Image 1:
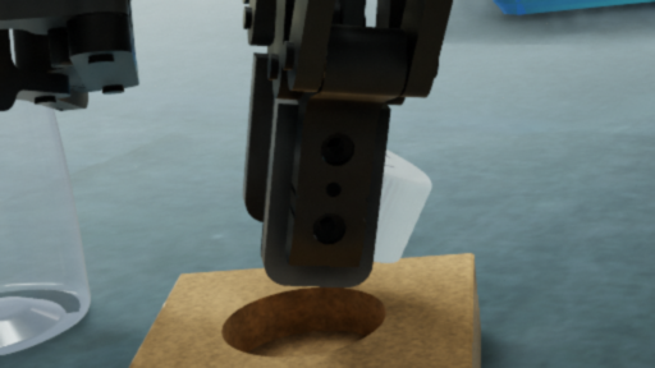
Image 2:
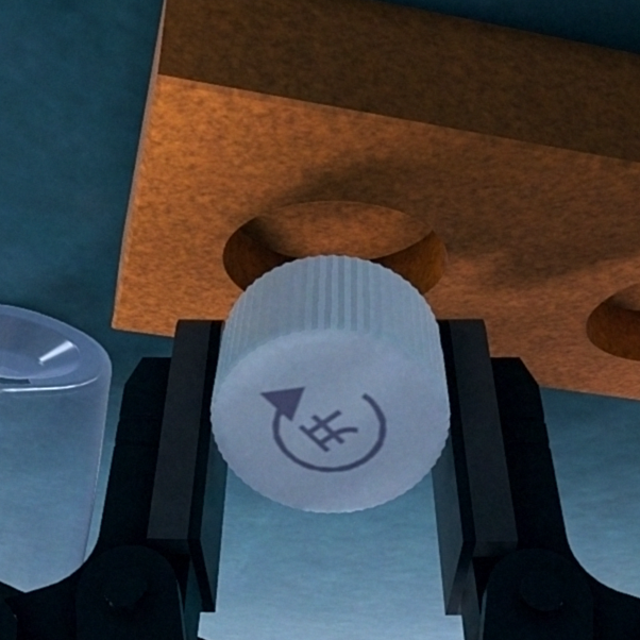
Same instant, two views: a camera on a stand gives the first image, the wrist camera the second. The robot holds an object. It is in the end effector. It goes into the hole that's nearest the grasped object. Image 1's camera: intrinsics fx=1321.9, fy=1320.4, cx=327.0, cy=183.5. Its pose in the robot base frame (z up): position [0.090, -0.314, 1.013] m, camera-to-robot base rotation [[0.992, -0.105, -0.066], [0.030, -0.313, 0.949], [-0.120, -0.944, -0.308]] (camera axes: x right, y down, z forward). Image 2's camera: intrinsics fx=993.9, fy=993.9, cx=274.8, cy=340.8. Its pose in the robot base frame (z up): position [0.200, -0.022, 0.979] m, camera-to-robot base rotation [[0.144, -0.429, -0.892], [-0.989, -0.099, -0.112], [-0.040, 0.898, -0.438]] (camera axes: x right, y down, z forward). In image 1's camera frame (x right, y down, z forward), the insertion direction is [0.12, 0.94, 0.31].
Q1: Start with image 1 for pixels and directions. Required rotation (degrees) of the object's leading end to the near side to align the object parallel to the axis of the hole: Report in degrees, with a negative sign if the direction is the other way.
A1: -4
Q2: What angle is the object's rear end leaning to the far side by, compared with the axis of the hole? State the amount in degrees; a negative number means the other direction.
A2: +4
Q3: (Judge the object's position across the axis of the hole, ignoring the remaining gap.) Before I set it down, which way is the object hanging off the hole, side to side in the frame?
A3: Right
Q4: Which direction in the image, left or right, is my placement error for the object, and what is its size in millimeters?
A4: Right, 9 mm
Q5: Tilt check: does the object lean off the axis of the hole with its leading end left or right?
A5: Left
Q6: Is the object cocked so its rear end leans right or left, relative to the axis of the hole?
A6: Right
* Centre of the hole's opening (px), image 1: [303, 320]
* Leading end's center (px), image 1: [332, 229]
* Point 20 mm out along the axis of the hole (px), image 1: [292, 235]
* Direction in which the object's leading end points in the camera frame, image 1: [-0.40, 0.89, 0.20]
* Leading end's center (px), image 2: [331, 350]
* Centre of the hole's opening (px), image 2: [334, 264]
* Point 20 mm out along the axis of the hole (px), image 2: [332, 376]
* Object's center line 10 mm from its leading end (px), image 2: [330, 390]
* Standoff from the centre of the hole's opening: 20 mm
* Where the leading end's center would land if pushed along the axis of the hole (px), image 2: [333, 235]
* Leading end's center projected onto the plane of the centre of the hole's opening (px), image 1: [342, 312]
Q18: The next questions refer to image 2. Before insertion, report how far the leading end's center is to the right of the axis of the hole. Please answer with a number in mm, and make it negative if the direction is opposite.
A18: 0
